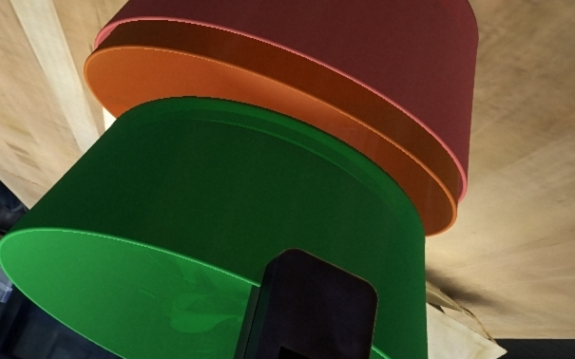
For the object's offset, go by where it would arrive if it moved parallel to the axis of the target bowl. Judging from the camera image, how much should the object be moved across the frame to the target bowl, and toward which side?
5 mm toward the left
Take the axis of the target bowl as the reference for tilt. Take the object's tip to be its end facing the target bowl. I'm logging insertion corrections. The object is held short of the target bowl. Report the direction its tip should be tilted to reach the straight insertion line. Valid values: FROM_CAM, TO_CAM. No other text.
TO_CAM
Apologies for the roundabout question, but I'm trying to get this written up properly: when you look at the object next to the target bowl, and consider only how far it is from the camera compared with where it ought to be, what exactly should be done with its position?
Move it farther from the camera
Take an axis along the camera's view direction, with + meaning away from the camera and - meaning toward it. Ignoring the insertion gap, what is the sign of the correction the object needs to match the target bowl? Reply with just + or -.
+
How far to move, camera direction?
6 mm away from the camera.
